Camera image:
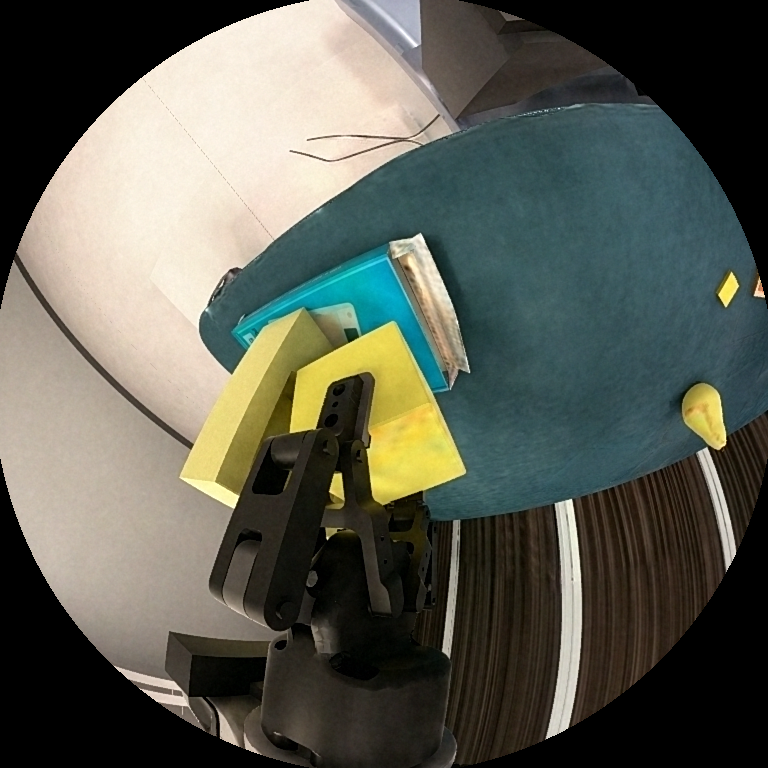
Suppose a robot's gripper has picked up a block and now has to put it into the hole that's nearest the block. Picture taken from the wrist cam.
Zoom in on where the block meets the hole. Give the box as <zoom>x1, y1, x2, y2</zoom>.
<zoom>180, 270, 500, 590</zoom>
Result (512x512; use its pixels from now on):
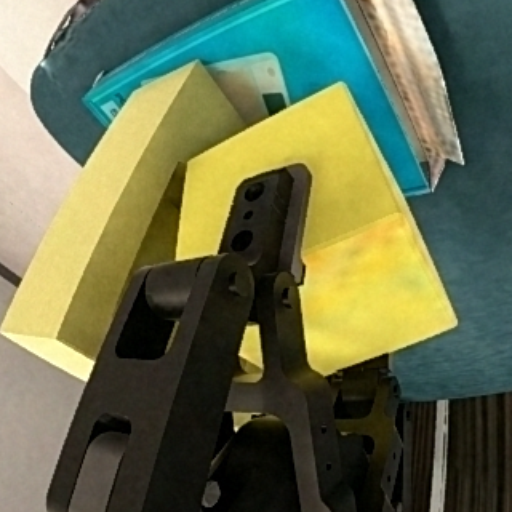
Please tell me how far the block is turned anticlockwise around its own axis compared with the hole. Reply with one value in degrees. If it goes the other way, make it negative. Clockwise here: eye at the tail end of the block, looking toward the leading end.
0.4
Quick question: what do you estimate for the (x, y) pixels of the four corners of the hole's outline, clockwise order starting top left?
(178, 158), (270, 255), (239, 393), (110, 319)
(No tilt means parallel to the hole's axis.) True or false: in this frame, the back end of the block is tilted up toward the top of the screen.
True
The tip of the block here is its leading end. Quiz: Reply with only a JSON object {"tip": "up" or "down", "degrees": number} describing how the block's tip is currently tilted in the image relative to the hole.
{"tip": "down", "degrees": 15.2}
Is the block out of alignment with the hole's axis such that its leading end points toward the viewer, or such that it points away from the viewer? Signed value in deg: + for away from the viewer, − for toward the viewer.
-10.4
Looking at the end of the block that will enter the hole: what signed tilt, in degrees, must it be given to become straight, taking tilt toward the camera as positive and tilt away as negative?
-10.4°
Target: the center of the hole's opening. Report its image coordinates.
(207, 281)
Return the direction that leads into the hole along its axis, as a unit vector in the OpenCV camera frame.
[-0.90, 0.21, 0.39]
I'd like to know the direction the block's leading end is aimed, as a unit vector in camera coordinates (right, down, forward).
[-0.89, 0.43, 0.16]
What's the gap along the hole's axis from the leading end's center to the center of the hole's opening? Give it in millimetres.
15 mm
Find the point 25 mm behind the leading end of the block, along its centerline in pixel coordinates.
(290, 253)
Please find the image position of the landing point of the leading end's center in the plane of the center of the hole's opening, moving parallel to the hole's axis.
(206, 281)
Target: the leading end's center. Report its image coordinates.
(235, 278)
